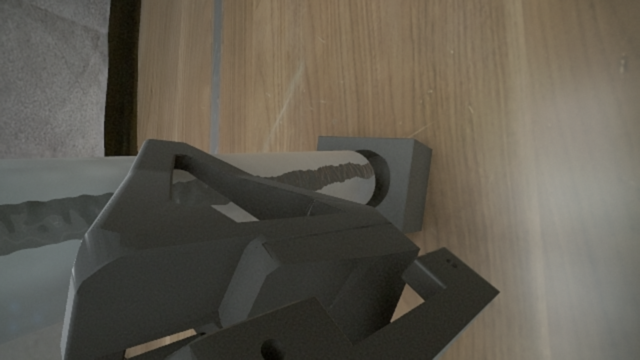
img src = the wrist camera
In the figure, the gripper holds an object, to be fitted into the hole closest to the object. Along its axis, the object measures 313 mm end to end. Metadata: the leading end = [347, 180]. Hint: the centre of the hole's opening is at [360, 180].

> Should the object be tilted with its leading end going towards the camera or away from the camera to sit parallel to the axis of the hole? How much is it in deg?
3° towards

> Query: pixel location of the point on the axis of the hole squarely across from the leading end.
[357, 179]

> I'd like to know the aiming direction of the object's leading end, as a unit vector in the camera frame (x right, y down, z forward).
[0.55, -0.09, 0.83]

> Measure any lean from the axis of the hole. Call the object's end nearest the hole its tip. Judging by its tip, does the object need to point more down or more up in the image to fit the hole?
down

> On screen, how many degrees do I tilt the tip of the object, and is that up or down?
10°, down

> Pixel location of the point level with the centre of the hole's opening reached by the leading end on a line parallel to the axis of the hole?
[350, 181]

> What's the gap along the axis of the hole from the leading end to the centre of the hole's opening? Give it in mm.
5 mm

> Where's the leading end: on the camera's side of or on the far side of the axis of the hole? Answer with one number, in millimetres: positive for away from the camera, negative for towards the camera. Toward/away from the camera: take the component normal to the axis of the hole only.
8

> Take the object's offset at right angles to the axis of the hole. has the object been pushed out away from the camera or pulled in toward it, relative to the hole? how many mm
pushed out away from the camera, 8 mm
